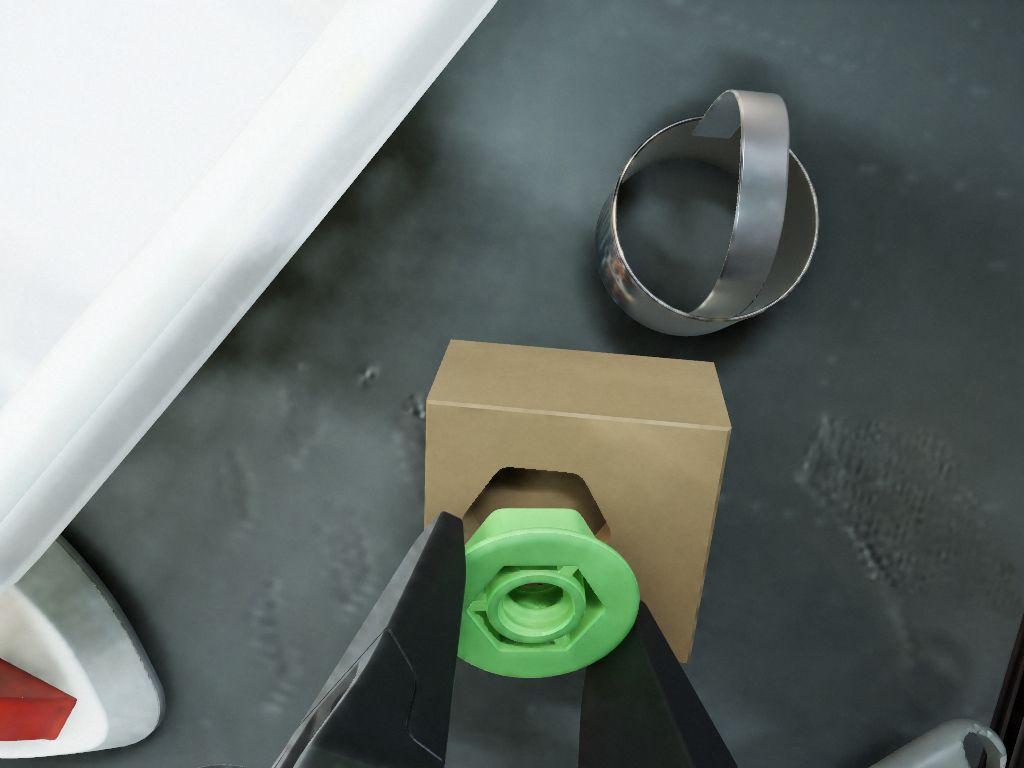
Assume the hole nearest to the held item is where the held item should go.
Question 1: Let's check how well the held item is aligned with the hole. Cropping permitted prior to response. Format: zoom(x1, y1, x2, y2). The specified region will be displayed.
zoom(390, 400, 680, 690)
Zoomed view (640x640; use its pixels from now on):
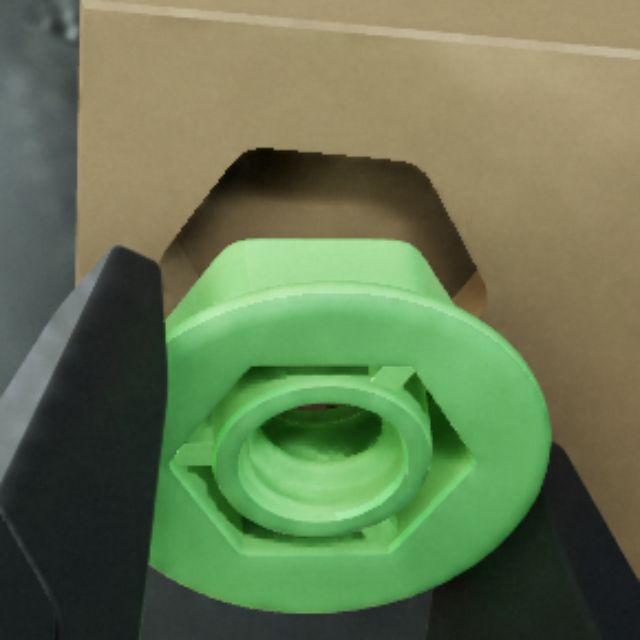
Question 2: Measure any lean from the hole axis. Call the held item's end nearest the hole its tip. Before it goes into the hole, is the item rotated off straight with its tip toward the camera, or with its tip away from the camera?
It's rotated with its tip toward the camera.
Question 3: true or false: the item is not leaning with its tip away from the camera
true
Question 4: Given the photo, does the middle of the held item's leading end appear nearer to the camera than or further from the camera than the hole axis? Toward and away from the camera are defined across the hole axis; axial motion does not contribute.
nearer
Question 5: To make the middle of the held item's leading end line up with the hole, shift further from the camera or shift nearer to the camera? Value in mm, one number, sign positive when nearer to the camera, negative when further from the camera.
-1.7
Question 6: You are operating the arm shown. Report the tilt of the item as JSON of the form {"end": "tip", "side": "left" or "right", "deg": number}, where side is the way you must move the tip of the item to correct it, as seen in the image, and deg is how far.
{"end": "tip", "side": "right", "deg": 8}
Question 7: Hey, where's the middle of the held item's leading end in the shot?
(313, 351)
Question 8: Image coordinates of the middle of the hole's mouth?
(322, 282)
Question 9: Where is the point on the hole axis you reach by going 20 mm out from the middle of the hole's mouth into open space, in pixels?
(305, 429)
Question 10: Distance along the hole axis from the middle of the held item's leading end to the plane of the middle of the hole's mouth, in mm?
12.2 mm
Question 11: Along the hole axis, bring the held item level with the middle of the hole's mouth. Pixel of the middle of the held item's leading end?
(323, 266)
